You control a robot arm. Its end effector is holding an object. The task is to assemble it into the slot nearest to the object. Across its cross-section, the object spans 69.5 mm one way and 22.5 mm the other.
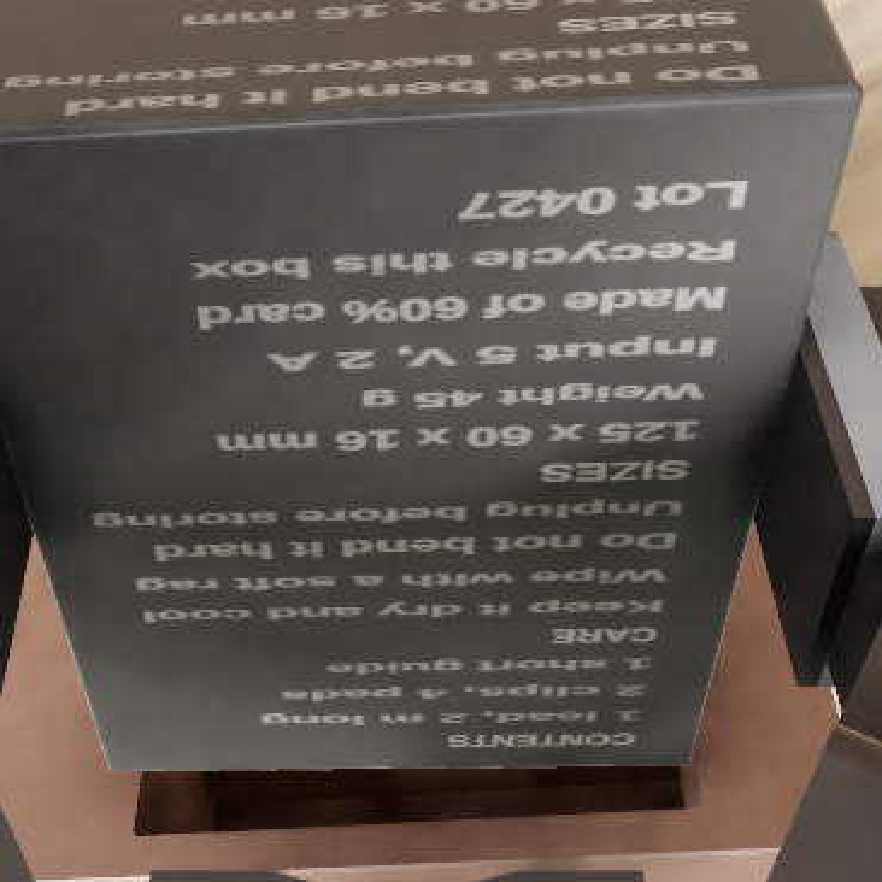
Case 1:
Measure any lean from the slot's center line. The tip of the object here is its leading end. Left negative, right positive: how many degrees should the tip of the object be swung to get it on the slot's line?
8°
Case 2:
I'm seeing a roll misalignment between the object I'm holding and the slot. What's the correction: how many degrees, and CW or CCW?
2° CW
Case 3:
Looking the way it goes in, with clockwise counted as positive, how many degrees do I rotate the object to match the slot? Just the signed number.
+2
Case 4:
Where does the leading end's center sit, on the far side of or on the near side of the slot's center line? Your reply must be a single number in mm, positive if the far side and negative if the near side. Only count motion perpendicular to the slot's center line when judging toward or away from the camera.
+0.5
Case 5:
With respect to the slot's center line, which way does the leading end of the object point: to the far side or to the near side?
far side
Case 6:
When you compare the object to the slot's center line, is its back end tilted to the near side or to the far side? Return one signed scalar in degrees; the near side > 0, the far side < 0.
+3
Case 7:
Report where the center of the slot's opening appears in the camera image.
(405, 738)
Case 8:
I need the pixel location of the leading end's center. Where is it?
(392, 691)
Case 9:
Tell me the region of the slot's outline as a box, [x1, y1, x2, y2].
[132, 642, 703, 836]
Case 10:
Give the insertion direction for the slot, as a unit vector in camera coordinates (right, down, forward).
[0.22, 0.68, 0.70]
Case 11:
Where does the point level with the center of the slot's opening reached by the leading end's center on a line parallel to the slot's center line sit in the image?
(404, 735)
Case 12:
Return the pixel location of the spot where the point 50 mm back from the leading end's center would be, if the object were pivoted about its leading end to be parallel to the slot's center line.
(313, 409)
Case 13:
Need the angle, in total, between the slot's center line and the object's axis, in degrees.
8°
